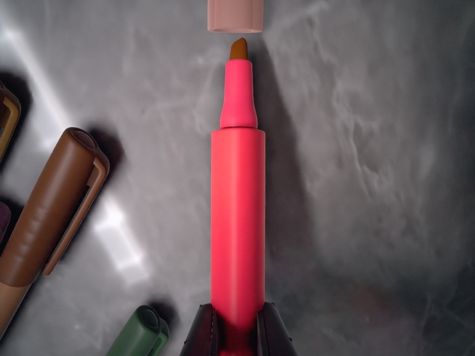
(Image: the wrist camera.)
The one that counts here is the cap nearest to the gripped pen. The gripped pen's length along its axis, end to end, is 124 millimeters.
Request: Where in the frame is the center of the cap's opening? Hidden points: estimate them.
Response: [233, 30]

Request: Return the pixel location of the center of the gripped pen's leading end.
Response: [240, 37]

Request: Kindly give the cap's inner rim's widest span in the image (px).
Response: 38

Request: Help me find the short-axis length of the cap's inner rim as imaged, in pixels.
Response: 4

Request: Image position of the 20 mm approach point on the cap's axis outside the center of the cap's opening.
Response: [232, 103]

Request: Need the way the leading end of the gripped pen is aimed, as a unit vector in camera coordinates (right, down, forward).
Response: [0.00, -1.00, -0.01]

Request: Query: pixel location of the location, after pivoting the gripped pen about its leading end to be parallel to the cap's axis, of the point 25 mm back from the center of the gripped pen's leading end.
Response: [238, 126]

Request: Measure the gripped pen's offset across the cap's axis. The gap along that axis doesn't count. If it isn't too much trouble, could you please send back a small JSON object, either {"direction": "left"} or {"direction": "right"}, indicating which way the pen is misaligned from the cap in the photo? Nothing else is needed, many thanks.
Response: {"direction": "right"}

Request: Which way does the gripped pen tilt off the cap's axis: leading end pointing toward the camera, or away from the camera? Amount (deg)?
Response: 18° away

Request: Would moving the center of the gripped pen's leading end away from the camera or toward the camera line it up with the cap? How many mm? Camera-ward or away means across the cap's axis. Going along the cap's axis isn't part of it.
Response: Can't tell exactly from this view: somewhere between 8.0 mm toward and 4.0 mm away. I'd look again from closer, or from another side.

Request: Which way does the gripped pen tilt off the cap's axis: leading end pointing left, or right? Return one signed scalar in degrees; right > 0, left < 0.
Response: -1

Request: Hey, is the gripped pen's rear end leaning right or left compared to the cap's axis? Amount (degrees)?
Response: 1° right

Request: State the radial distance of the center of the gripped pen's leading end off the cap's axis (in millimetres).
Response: 2.0
